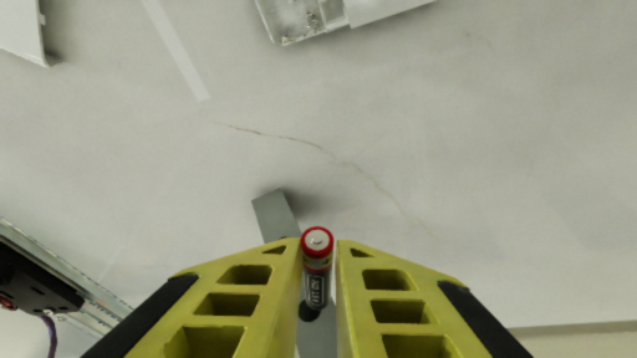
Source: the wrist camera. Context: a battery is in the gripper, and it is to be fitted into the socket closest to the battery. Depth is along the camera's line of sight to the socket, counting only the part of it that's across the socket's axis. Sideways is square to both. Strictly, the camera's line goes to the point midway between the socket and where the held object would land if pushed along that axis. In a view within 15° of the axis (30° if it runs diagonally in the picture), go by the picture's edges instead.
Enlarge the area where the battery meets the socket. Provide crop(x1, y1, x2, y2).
crop(250, 228, 380, 358)
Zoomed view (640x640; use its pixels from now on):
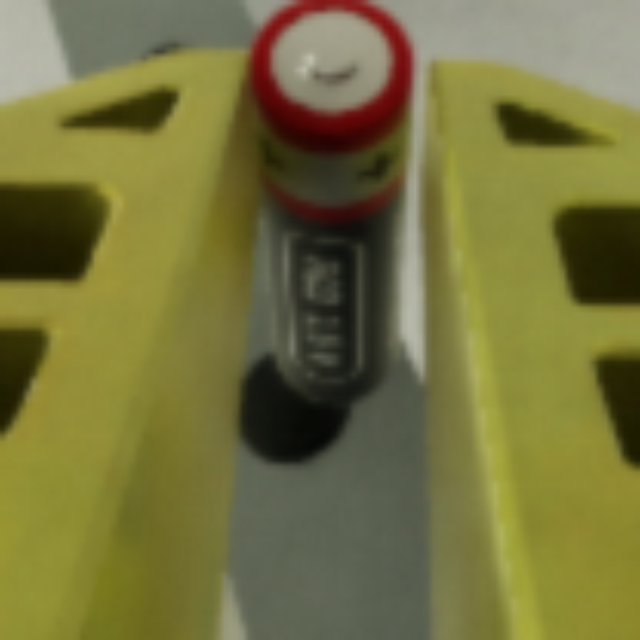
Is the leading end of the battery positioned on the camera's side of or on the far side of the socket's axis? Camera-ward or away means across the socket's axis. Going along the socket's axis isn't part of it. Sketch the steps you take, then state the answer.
Leading end at (336, 345), socket at (293, 401)
Gap along the axis ≈ 15.8 mm
Pushed straight in, it lands at (380, 430)
Its miss has a component of 72.2 px towards the camera
Scale that way ≈ 10.3 px/mm
Offset = 72.2 / 10.3 = 7.0 mm
Final answer: Camera's side
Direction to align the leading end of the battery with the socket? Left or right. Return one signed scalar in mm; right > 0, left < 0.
-5.5
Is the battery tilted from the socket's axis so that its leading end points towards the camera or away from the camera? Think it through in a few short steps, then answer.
Leading end at (336, 345)
30 mm back along its center line: (333, 167)
If it were straight, that would be at (228, 138)
The difference has a component of 70.1 px towards the camera
At about 11.72 px/mm, that's 70.1 / 11.72 = 6.0 mm
Its back end leans asin(6.0 / 30) = 12° that way, so its leading end points away from the camera
Final answer: Away
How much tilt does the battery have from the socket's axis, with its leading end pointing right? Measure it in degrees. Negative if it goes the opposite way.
-10
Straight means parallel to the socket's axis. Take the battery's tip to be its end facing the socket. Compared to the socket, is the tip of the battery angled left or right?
Left.
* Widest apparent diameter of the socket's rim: 127 px
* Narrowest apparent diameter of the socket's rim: 110 px
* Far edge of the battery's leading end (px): (308, 292)
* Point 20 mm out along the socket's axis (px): (229, 292)
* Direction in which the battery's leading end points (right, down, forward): [0.01, 0.69, 0.72]
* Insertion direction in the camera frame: [0.25, 0.74, 0.63]
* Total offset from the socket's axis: 8.9 mm
